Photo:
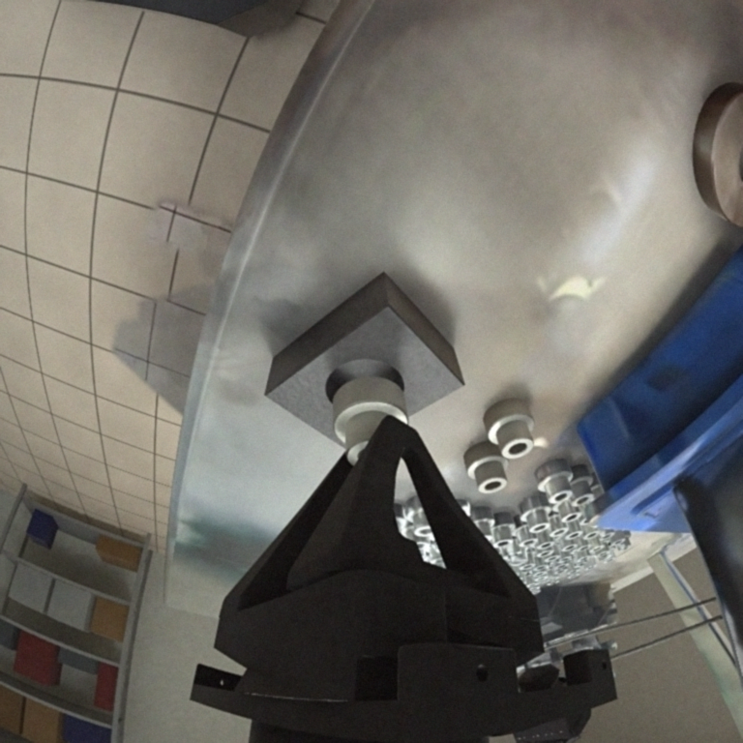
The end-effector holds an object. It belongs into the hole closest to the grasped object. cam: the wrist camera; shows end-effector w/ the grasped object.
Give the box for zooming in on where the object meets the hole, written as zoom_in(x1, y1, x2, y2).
zoom_in(290, 320, 460, 490)
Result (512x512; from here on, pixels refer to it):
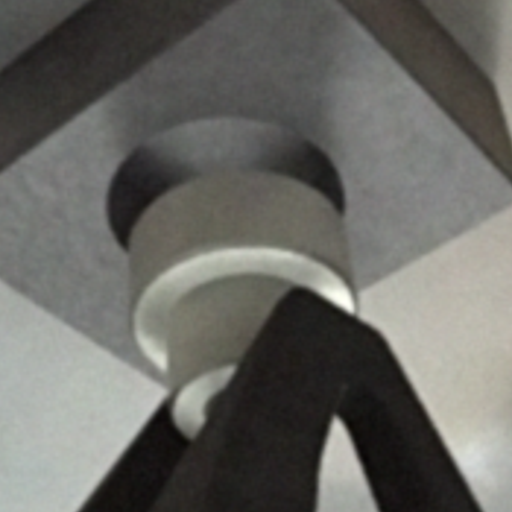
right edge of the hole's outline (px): (346, 204)
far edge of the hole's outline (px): (229, 288)

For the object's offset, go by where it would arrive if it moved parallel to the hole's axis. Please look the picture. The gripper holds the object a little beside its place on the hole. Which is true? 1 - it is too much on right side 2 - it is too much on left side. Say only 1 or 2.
1

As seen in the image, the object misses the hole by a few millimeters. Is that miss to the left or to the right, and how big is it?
To the right, 1.5 mm
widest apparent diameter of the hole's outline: 240 px
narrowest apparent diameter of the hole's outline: 170 px
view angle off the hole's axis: 45°
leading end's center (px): (238, 251)
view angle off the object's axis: 47°
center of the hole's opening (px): (226, 209)
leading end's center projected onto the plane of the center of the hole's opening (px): (235, 197)

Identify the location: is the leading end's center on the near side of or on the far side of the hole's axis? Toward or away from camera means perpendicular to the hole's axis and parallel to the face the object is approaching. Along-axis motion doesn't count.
near side

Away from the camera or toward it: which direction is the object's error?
Toward the camera.
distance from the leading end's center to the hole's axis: 2.8 mm
